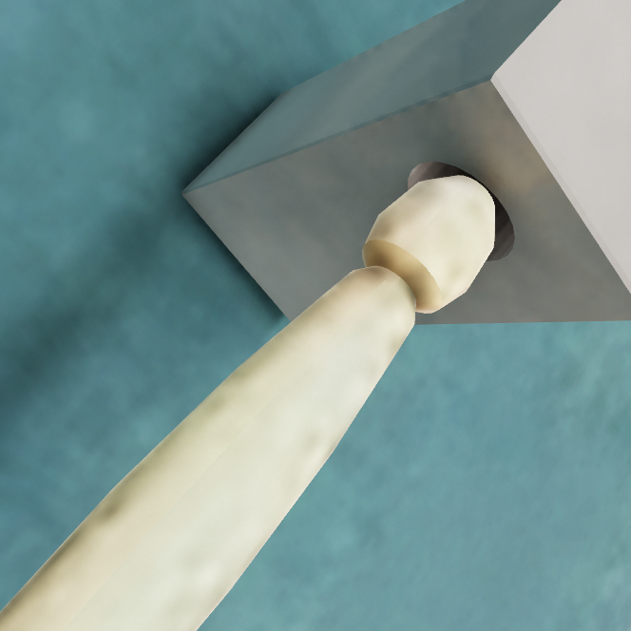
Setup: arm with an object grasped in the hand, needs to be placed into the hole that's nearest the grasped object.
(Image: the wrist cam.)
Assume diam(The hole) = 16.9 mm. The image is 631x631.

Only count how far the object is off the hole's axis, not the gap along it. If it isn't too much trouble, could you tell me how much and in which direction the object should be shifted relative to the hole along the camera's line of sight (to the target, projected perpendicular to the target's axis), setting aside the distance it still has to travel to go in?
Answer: 9 mm away from the camera
